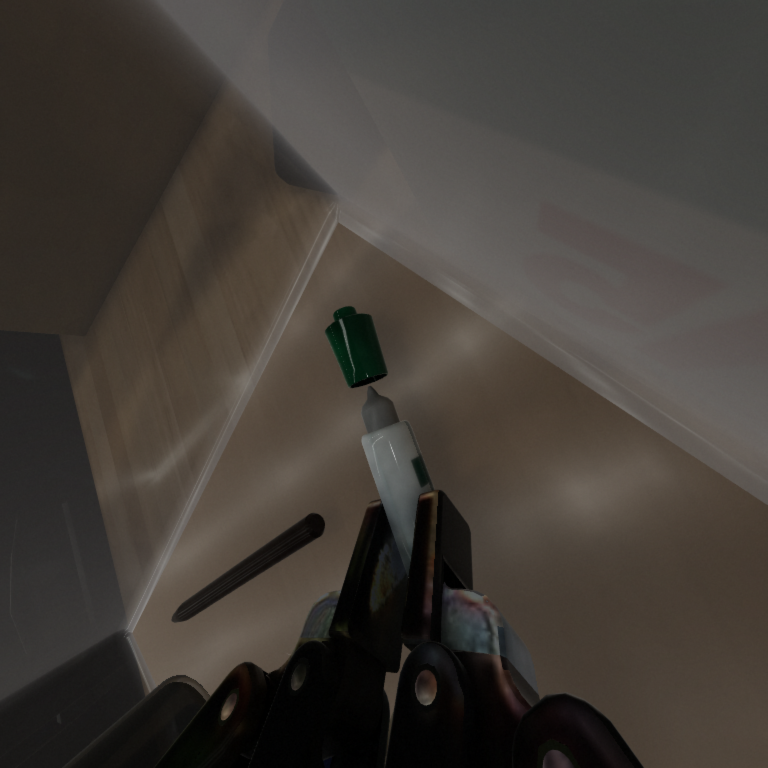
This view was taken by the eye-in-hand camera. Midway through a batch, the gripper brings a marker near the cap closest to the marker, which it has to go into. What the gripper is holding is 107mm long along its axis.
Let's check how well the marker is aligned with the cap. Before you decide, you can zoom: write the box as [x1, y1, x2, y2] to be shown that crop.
[300, 320, 460, 480]
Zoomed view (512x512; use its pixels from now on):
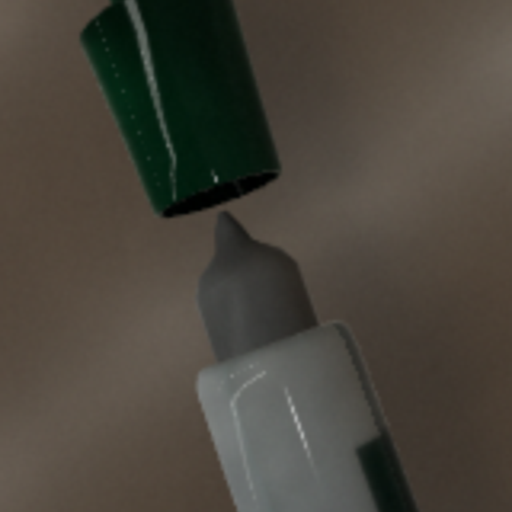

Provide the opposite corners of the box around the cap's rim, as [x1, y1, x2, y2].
[161, 172, 277, 217]

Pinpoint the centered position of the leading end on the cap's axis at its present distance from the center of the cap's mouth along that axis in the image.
(226, 213)

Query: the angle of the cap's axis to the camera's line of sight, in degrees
81°

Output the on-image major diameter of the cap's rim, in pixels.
122 px

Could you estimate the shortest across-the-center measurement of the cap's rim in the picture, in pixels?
18 px

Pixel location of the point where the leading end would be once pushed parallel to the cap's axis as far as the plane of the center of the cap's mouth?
(215, 193)

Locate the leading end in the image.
(221, 211)

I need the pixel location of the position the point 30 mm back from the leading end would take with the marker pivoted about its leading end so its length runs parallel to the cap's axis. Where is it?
(318, 480)

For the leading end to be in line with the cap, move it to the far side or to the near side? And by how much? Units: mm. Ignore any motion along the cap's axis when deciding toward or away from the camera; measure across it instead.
Unclear from this view: somewhere between 5 mm to the near side and 6 mm to the far side. I'd look again from closer, or from another side.

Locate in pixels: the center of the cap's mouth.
(220, 195)
